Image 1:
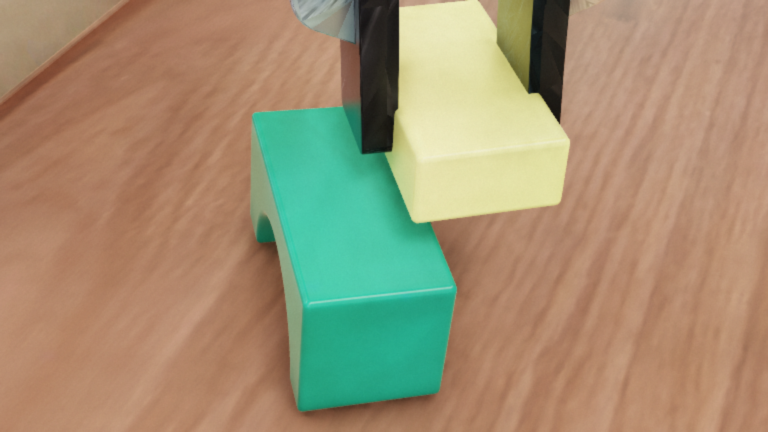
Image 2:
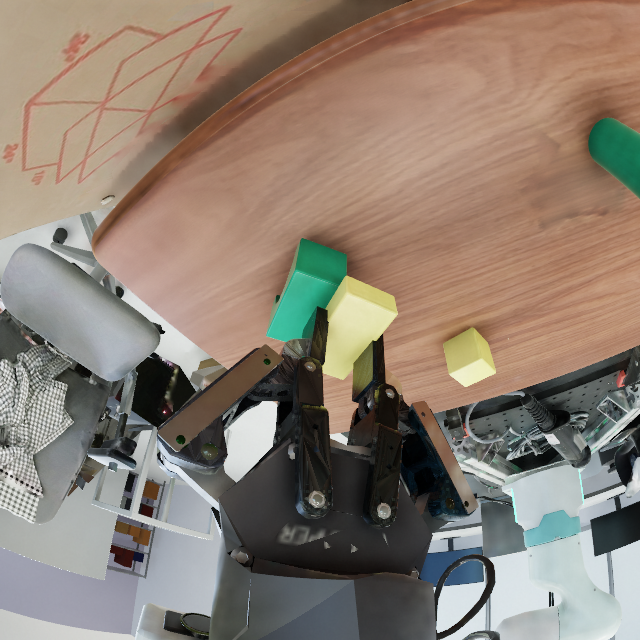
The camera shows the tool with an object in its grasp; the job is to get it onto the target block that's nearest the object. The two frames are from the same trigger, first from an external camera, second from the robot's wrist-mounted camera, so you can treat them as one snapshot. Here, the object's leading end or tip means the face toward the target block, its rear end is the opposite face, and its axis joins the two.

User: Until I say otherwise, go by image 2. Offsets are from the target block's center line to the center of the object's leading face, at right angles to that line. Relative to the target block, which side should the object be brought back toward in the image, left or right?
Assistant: Left
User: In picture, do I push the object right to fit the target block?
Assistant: No
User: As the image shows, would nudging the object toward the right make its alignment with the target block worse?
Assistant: Yes
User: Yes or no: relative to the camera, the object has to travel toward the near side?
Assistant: No
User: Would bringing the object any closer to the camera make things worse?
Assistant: Yes
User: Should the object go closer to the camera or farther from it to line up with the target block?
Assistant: Farther
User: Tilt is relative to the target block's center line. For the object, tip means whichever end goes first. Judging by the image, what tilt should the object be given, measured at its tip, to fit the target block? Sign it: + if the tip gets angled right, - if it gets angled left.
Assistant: -1.6°
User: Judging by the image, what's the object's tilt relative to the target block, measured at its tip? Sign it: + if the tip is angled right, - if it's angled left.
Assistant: 1.6°
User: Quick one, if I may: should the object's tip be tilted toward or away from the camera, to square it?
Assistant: Toward
